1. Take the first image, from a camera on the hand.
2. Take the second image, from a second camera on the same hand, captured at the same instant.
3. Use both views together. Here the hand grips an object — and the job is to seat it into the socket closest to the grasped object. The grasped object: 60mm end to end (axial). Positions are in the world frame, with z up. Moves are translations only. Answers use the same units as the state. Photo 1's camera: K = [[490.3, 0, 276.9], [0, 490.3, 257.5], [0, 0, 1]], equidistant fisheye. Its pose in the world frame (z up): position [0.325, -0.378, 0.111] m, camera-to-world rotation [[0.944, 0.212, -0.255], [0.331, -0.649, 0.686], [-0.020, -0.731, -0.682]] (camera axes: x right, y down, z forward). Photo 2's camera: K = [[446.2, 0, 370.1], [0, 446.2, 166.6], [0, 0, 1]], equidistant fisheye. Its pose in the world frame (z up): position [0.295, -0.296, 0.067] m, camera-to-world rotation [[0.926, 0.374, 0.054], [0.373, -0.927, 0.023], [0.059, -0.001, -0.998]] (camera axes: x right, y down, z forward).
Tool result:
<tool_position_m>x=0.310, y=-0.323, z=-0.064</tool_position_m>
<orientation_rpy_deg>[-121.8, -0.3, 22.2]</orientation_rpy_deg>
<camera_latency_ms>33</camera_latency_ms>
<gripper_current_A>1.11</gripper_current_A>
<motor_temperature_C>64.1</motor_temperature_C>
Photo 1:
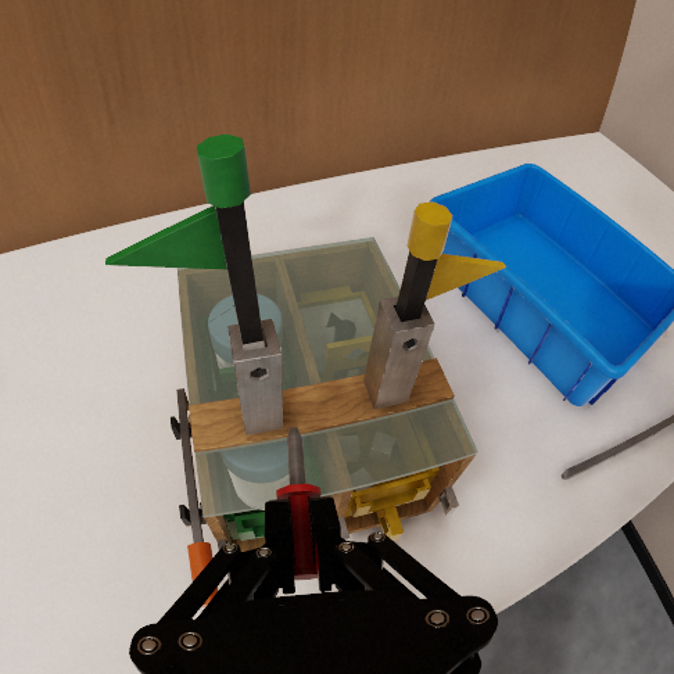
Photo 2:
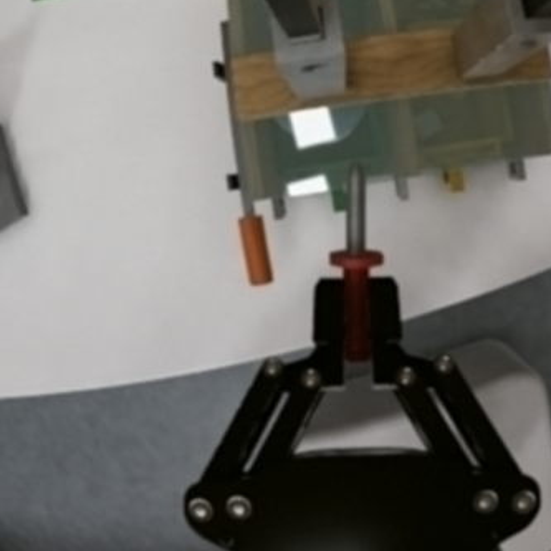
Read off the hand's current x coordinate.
0.310

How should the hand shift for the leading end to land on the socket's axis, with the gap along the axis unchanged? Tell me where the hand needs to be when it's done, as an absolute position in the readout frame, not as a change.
x=0.303, y=-0.327, z=-0.067
